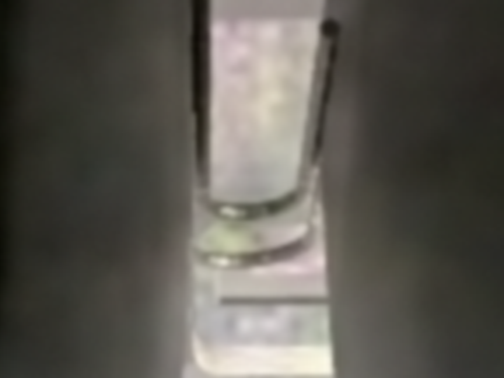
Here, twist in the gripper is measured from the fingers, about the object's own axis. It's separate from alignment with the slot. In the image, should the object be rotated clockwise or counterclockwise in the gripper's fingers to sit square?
clockwise

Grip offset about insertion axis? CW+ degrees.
-6°

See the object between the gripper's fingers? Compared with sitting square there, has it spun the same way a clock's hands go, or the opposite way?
It has spun the opposite way to a clock's hands, by 6°.

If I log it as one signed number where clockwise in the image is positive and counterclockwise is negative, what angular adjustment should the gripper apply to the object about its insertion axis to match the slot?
6°

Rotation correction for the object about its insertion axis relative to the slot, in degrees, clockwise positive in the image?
+6

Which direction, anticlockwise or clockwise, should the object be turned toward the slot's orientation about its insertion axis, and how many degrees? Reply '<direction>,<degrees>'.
clockwise,6

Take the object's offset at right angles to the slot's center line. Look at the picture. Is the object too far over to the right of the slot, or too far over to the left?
left
